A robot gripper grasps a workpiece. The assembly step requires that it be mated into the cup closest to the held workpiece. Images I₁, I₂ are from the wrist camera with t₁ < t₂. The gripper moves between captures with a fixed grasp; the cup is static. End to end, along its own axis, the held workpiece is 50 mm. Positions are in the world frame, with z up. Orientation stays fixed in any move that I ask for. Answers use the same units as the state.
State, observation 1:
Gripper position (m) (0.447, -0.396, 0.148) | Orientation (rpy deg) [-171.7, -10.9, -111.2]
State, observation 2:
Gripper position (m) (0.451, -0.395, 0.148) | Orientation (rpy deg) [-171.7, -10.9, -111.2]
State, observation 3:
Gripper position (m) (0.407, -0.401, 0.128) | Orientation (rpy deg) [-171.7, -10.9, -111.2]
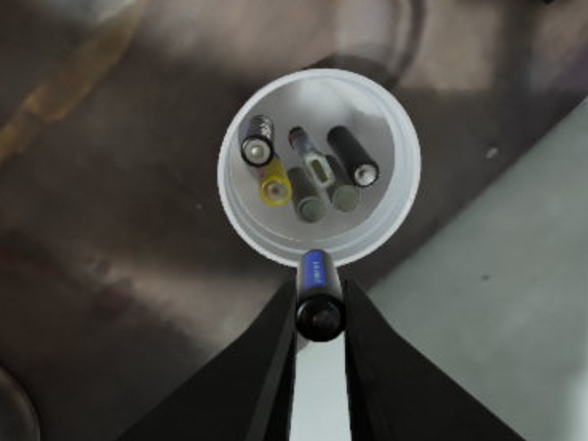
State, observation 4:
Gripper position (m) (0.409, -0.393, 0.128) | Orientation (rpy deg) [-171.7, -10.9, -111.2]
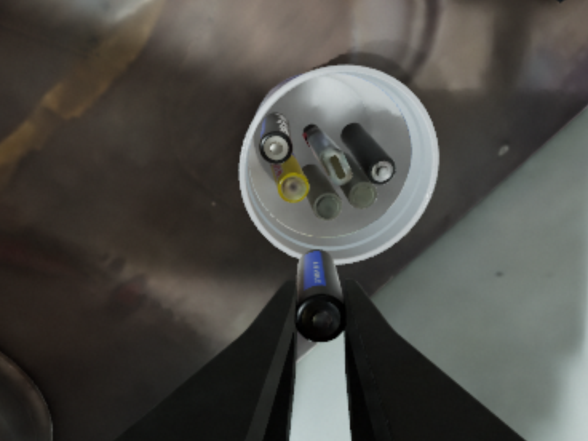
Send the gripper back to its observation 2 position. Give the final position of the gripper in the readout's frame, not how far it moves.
(0.451, -0.395, 0.148)

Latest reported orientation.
[-171.7, -10.9, -111.2]
